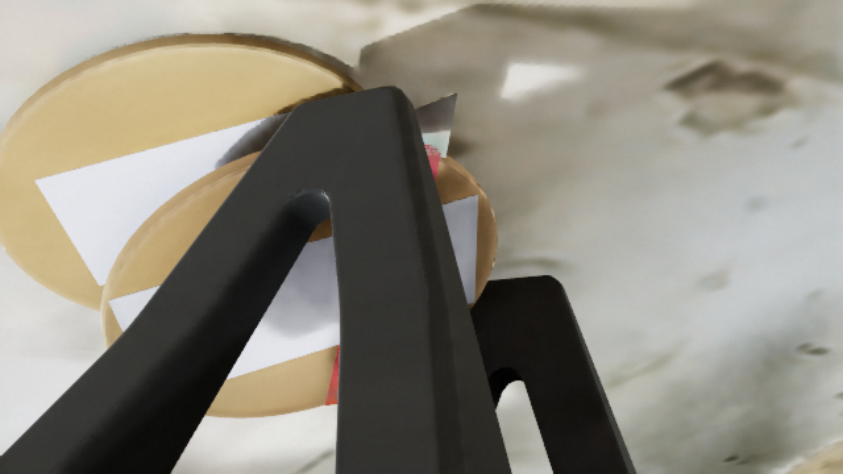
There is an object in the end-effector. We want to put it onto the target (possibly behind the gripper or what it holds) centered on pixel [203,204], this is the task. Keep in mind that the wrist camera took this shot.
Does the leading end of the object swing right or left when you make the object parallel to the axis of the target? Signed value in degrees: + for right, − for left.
+6
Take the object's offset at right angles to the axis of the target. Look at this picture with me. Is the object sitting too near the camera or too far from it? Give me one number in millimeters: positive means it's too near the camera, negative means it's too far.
-7 mm
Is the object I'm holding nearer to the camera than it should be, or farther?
It's farther than it should be.
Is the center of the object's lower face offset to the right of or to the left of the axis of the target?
Right
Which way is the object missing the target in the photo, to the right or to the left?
It's missing it to the right.
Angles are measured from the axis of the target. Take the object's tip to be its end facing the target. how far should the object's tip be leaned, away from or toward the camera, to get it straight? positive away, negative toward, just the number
-2°
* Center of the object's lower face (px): (308, 288)
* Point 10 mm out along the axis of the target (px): (211, 259)
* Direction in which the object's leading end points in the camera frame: [-0.34, -0.71, 0.62]
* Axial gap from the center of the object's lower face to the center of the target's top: 12 mm
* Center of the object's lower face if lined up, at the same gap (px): (213, 271)
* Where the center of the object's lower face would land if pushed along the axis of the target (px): (294, 223)
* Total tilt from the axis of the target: 7 deg
